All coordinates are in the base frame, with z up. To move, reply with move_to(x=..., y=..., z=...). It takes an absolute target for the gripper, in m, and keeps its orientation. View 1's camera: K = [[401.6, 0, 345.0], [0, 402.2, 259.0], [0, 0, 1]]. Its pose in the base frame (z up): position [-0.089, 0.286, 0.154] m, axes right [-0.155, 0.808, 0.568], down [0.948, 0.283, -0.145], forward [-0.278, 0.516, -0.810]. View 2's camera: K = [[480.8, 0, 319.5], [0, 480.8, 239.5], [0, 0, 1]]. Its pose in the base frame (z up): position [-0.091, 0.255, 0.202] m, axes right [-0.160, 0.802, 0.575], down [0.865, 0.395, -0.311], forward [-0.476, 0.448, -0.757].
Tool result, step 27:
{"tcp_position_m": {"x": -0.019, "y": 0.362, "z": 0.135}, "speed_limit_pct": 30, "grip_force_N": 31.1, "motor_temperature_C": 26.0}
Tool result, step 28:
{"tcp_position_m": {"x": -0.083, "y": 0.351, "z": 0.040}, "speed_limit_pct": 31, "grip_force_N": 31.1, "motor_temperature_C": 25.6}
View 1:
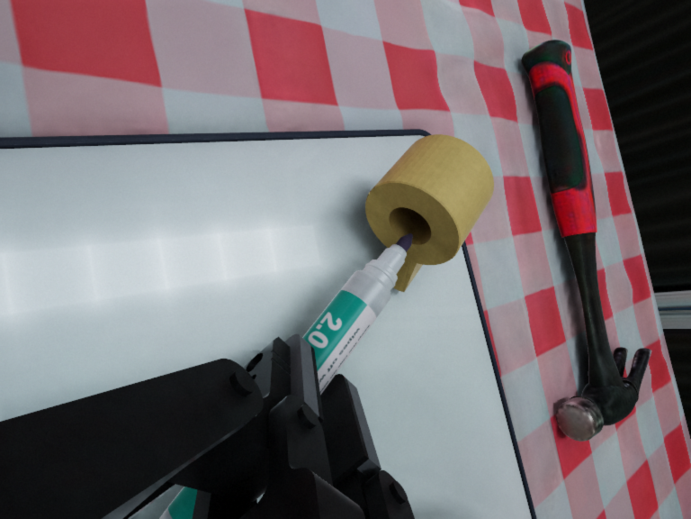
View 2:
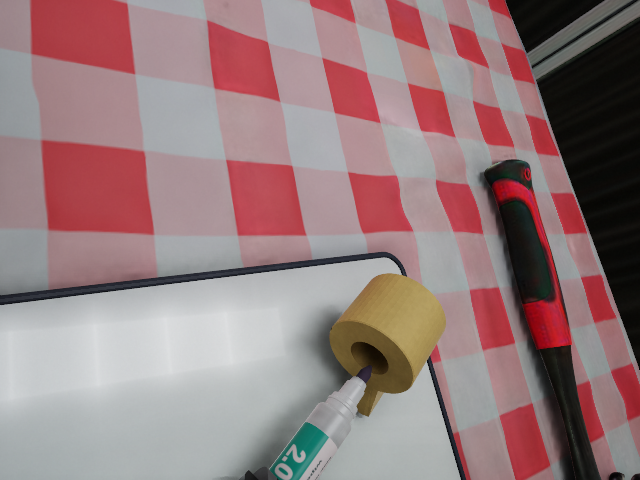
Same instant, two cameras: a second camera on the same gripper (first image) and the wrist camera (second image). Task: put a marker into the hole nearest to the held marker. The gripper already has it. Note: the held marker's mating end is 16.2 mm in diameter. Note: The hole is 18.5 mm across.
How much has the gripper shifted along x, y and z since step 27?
{"x": -0.064, "y": -0.011, "z": -0.095}
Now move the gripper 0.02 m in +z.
move_to(x=-0.083, y=0.351, z=0.060)
